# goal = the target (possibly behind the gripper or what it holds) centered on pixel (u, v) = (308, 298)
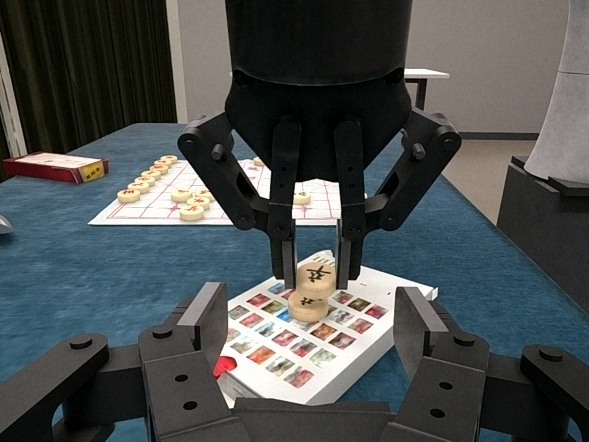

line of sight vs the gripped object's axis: 48.9°
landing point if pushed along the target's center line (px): (315, 302)
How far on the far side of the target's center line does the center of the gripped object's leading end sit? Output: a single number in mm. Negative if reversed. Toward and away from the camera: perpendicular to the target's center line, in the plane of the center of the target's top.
-4.1
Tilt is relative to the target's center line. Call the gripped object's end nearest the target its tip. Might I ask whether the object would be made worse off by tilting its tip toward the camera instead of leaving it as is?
No
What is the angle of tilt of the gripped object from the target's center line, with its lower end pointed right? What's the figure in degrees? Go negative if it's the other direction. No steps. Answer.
1.1
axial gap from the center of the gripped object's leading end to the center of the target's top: 11.4 mm
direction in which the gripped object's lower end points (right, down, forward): [0.02, 0.84, 0.54]
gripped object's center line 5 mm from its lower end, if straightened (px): (316, 279)
